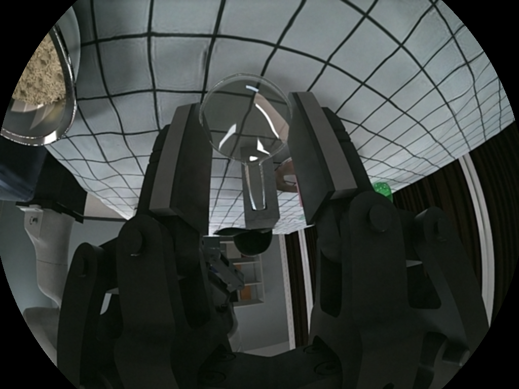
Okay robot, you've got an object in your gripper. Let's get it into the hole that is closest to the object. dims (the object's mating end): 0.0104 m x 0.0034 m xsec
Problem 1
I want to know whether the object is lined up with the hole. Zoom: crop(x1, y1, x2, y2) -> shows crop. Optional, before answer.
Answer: crop(210, 150, 310, 250)
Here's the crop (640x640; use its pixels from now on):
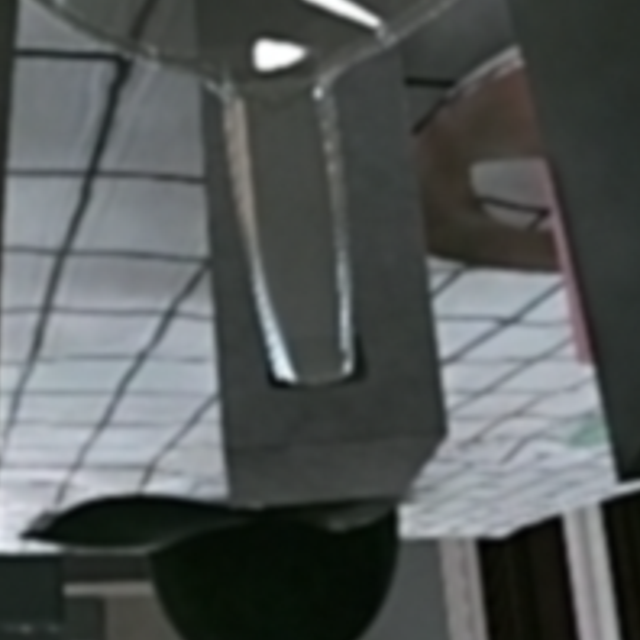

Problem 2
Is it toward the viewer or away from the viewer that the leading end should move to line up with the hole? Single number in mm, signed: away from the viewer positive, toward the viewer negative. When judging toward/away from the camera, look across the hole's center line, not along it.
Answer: 3

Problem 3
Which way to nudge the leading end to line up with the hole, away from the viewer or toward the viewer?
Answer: away

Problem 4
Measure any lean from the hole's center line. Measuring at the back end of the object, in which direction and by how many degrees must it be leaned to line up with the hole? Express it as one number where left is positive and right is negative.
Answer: -4.8°

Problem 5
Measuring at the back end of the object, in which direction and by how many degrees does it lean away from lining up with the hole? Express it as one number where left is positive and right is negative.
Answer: +4.8°

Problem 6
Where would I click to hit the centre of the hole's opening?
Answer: [316, 360]

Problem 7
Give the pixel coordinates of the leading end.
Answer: [315, 374]

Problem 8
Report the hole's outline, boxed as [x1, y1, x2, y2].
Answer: [267, 334, 367, 388]

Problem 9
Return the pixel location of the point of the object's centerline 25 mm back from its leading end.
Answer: [308, 318]

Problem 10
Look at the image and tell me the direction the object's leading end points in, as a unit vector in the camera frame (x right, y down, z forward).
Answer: [0.03, 0.34, 0.94]
